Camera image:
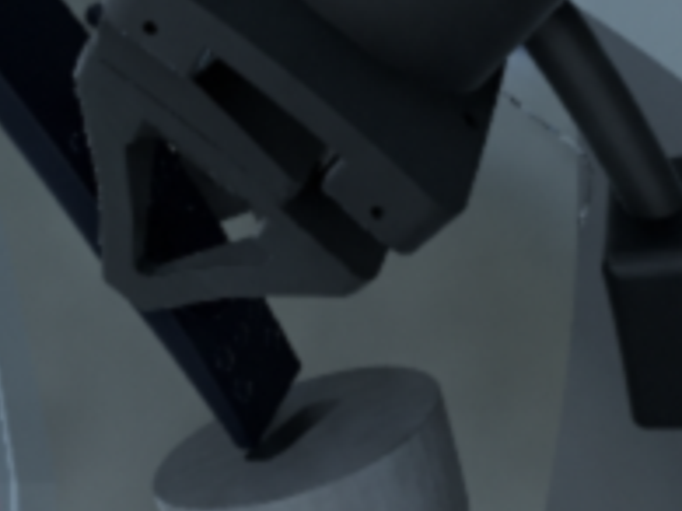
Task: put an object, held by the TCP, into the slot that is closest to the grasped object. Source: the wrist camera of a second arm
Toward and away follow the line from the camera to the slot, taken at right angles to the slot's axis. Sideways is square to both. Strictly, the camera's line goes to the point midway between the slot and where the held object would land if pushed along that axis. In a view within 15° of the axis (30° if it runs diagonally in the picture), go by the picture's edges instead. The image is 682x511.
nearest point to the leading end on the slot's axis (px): (285, 409)
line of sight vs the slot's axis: 71°

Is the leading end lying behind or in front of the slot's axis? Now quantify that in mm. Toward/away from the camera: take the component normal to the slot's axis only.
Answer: Unclear from this view: somewhere between 3.0 mm in front and 11.0 mm behind. I'd look again from closer, or from another side.
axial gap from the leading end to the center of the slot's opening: 6.4 mm
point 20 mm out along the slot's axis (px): (270, 366)
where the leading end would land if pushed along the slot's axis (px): (276, 428)
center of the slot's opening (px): (293, 429)
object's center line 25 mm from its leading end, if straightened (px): (239, 330)

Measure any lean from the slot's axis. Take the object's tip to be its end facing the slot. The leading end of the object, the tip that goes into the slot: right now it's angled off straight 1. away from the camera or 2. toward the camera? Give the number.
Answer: 1

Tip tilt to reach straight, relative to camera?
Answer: 12° toward the camera.
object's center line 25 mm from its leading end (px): (229, 341)
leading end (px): (269, 408)

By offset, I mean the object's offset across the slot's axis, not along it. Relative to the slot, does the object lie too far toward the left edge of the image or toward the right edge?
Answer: It lies too far toward the left edge.

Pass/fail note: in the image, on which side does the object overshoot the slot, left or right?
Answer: Left

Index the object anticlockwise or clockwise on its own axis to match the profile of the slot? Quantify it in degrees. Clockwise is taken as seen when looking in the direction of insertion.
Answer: 6° clockwise

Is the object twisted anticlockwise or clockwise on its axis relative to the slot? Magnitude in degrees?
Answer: 6° anticlockwise
